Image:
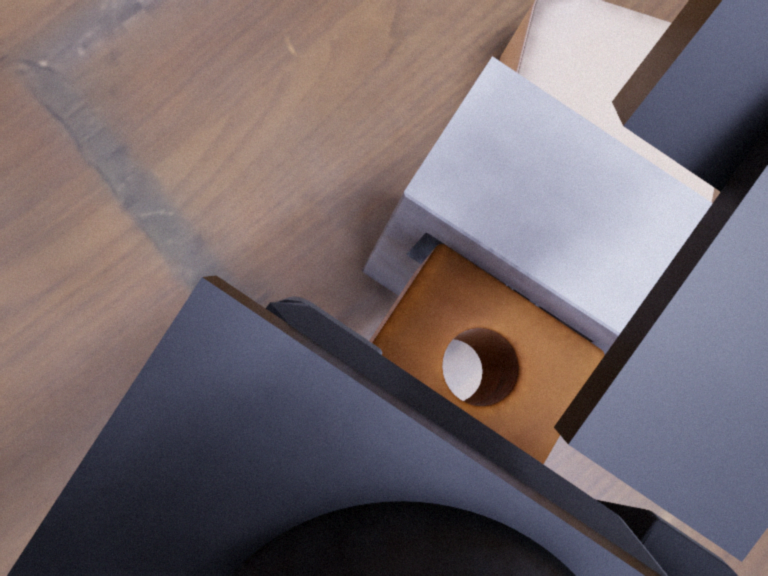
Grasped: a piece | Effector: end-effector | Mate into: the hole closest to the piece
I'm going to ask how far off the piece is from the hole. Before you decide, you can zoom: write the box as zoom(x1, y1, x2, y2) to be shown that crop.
zoom(310, 100, 730, 520)
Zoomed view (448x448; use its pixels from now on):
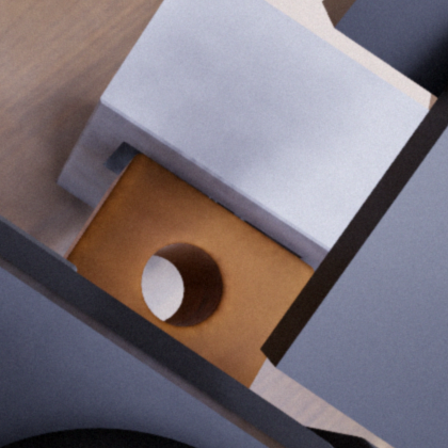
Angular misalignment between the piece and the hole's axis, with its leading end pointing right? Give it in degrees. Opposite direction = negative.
1
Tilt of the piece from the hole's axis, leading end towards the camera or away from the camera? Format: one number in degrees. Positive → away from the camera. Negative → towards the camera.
3
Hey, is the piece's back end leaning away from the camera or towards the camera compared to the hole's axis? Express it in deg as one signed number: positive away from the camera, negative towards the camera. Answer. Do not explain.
-3
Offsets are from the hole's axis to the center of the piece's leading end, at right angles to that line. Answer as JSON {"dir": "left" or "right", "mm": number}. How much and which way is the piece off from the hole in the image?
{"dir": "right", "mm": 5}
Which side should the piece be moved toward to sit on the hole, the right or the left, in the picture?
left
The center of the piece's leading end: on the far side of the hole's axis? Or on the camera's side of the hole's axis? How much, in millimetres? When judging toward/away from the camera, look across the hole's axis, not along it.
2 mm to the camera's side
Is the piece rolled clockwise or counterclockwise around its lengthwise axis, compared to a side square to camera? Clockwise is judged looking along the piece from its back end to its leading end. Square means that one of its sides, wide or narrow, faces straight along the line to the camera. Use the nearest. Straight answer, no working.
clockwise
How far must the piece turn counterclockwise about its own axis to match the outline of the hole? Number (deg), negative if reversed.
-2
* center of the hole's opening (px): [193, 207]
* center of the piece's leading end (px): [206, 219]
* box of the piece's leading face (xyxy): [115, 149, 318, 277]
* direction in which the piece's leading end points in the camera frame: [0.55, -0.81, 0.19]
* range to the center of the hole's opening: 19.2 cm
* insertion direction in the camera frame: [0.53, -0.83, 0.14]
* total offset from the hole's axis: 6 mm
